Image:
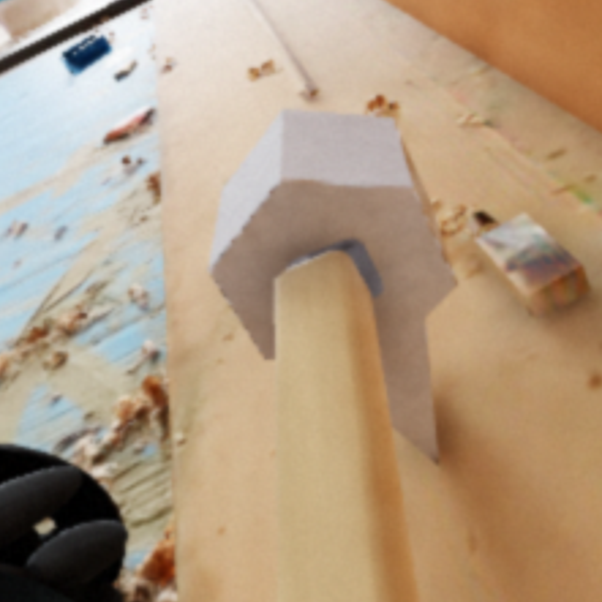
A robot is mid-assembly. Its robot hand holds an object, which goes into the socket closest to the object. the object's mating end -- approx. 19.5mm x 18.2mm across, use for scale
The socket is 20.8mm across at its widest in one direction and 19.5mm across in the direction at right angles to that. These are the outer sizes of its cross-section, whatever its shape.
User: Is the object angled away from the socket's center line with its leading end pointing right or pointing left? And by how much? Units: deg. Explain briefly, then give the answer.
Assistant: Leading end at [322, 281]
50 mm back along its center line: [337, 460]
If it were straight, that would be at [332, 450]
The difference has a component of 5.1 px right
At about 5.53 px/mm, that's 5.1 / 5.53 = 0.9 mm
Its back end leans asin(0.9 / 50) = 1° that way, so its leading end points left
Answer: 1° left
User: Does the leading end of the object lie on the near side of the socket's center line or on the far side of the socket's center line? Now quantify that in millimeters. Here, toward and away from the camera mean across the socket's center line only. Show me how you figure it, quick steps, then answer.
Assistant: Leading end at [322, 281], socket at [335, 279]
Gap along the axis ≈ 3.8 mm
Pushed straight in, it lands at [321, 272]
Its miss has a component of 8.0 px to the near side
Scale that way ≈ 3.31 px/mm
Offset = 8.0 / 3.31 = 2.4 mm
Answer: 2.4 mm to the near side
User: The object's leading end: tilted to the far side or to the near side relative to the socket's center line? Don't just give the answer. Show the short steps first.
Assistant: If it were straight, the object would be seen about 37° from end-on
It's seen about 40° from end-on
Its back end leans 40 - 37 = 3° to the far side, so its leading end points to the near side
Answer: Near side
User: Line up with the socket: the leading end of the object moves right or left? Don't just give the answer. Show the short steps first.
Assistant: Leading end at [322, 281], socket at [335, 279]
Gap along the axis ≈ 3.8 mm
Pushed straight in, it lands at [321, 272]
Its miss has a component of 13.0 px left
Scale that way ≈ 4.04 px/mm
Offset = 13.0 / 4.04 = 3.2 mm
Answer: Right
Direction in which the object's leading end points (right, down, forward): [-0.09, -0.47, 0.88]
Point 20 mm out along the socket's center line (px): [340, 333]
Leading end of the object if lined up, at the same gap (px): [336, 288]
